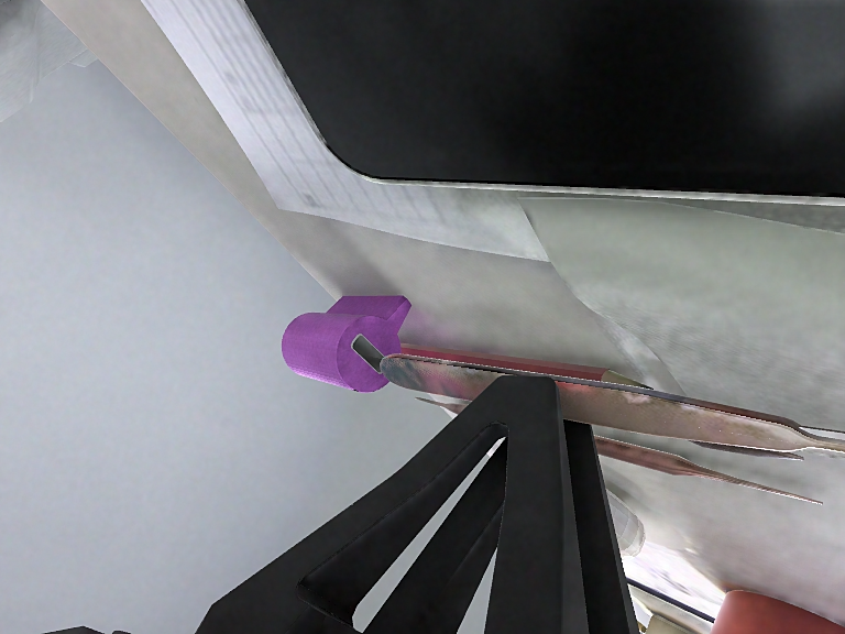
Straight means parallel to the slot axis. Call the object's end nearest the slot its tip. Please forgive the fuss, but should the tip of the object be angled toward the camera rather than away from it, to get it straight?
No
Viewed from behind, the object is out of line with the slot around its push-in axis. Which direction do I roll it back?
Counterclockwise
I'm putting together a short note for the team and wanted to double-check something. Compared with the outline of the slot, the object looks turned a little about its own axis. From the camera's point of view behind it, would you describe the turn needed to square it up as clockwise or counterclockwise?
Counterclockwise
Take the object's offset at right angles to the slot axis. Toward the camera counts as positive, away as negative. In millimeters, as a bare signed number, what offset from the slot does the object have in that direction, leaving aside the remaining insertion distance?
-4.0
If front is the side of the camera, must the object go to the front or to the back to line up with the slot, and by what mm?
To the front, 4.0 mm.
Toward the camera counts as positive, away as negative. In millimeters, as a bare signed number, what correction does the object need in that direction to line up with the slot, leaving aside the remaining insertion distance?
4.0
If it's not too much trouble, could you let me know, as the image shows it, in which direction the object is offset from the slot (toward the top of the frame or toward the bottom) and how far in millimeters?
Toward the bottom of the frame, 3.7 mm
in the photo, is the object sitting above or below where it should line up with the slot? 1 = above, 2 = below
2
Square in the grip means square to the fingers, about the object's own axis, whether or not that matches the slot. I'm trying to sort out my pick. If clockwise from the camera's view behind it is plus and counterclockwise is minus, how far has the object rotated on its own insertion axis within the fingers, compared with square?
21°
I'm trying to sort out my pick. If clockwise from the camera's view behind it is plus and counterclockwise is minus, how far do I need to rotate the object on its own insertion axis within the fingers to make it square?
-21°
